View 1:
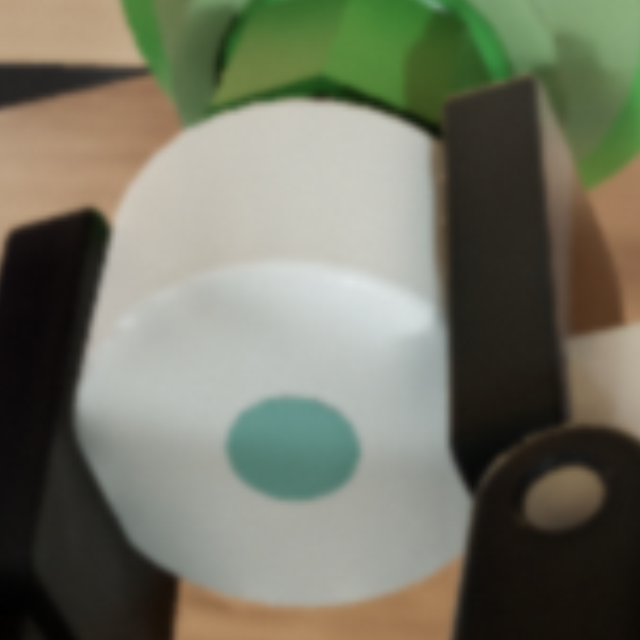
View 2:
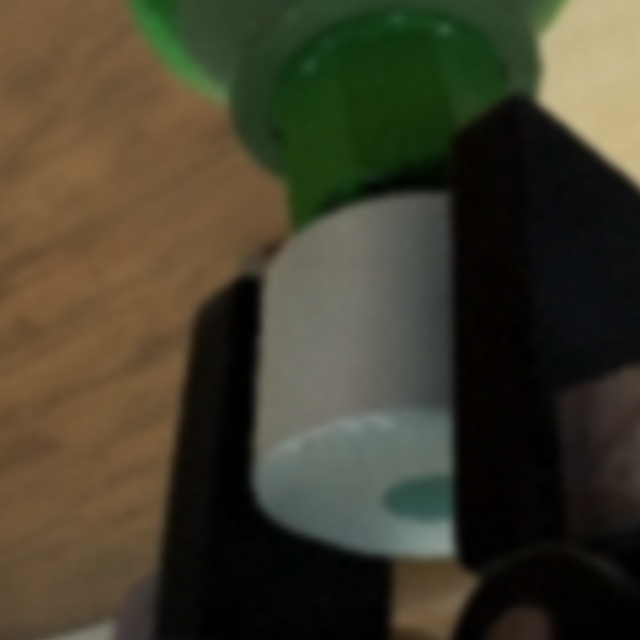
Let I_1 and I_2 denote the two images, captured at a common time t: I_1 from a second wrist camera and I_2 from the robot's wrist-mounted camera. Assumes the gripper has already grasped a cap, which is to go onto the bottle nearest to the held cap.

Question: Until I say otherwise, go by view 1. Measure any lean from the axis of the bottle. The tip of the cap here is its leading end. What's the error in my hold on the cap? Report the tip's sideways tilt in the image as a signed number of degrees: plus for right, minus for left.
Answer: -8°

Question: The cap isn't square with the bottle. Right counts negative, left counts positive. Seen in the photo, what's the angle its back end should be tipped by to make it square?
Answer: 8°

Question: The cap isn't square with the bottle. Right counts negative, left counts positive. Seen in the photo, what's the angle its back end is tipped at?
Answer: -8°
